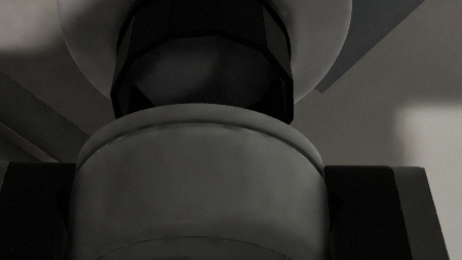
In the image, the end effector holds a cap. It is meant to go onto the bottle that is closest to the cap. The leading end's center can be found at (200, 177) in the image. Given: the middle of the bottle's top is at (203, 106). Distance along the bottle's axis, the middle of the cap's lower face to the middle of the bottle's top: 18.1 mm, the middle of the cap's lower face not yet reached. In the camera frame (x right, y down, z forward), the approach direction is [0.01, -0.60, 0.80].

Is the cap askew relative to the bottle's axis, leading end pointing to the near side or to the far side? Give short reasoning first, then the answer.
Leading end at (200, 177)
10 mm back along its center line: (198, 233)
If it were straight, that would be at (199, 224)
The difference has a component of 9.5 px to the far side
At about 4.34 px/mm, that's 9.5 / 4.34 = 2.2 mm
Its rear end leans asin(2.2 / 10) = 13° that way, so its leading end points to the near side
So: Near side
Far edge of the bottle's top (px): (202, 172)
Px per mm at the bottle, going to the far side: 4.2
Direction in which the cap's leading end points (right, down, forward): [0.02, -0.76, 0.65]
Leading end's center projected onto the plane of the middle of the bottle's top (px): (201, 106)
